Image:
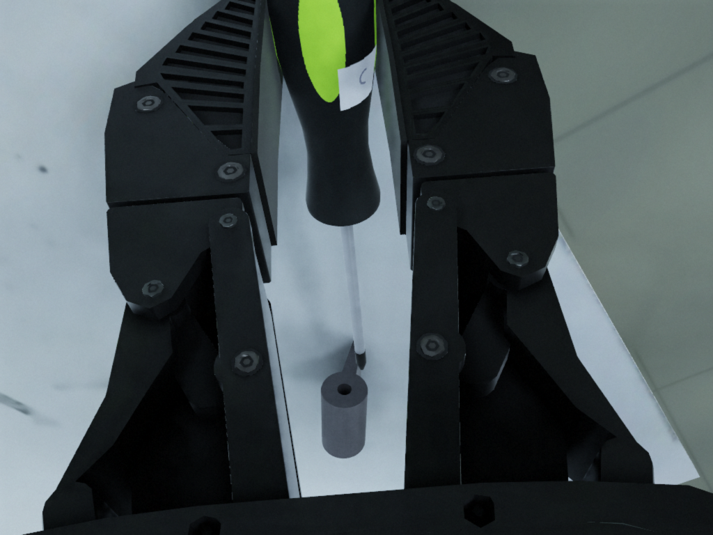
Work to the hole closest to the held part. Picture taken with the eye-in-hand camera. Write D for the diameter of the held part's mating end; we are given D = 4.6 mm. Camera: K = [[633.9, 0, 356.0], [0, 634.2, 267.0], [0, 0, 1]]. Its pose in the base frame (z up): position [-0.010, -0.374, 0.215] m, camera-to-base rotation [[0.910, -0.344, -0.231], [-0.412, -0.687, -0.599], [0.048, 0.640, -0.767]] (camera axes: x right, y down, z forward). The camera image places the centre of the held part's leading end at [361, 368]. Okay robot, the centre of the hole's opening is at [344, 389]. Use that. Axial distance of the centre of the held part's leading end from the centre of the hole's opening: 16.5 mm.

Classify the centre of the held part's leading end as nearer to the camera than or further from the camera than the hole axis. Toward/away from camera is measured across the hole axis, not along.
Nearer
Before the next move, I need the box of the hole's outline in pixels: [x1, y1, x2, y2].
[337, 383, 351, 394]
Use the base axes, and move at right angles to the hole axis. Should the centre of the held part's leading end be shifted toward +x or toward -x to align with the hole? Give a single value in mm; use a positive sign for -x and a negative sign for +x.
7
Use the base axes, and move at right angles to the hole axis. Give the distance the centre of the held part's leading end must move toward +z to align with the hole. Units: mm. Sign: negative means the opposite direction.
-2
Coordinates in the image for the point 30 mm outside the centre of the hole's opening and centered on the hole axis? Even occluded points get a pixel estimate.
[345, 344]
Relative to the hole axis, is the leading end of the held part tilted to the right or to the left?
Right
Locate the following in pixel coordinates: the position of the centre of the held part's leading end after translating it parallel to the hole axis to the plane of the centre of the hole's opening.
[360, 392]
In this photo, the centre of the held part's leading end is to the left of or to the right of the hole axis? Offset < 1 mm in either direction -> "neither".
Right
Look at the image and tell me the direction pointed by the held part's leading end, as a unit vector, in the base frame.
[-0.34, -0.93, -0.16]
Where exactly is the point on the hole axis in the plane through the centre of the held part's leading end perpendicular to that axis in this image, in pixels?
[344, 365]
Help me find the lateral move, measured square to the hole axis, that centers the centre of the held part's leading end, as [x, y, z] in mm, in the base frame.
[-6.7, 3.2, -2.3]
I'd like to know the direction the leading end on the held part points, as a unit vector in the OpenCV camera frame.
[0.06, 0.65, 0.75]
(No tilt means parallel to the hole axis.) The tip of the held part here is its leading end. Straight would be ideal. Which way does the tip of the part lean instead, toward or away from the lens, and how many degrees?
Away from the lens, 9°
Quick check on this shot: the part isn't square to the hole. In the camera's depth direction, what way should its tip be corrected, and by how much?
Toward the camera, 9°
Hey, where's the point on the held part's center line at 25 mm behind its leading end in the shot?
[358, 336]
